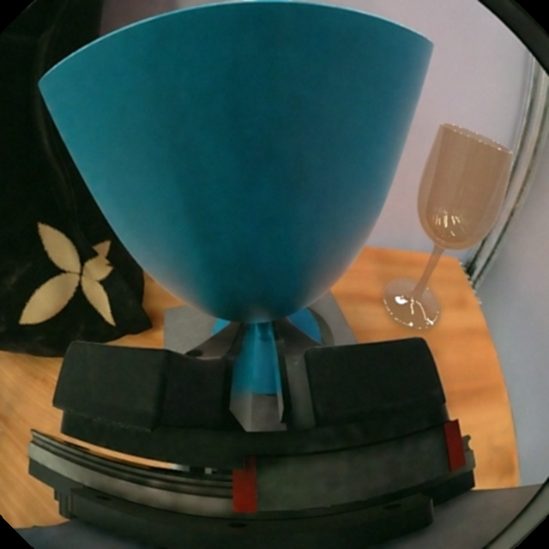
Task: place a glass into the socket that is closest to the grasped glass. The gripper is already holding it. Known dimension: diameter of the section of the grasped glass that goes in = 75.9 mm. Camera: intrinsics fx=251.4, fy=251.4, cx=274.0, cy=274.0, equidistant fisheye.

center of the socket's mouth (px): (278, 343)
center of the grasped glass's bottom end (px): (265, 340)
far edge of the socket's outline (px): (274, 300)
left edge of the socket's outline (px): (223, 346)
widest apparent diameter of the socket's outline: 111 px
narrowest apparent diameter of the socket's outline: 96 px
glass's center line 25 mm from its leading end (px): (263, 324)
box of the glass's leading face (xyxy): [211, 293, 320, 394]
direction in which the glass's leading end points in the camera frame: [0.02, 0.60, 0.80]
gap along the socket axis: 7 mm
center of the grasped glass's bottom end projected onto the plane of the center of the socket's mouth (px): (266, 345)
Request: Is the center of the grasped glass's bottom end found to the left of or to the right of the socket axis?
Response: left
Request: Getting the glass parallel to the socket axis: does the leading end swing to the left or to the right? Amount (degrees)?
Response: 0°
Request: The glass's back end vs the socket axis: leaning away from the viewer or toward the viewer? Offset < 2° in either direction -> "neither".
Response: toward
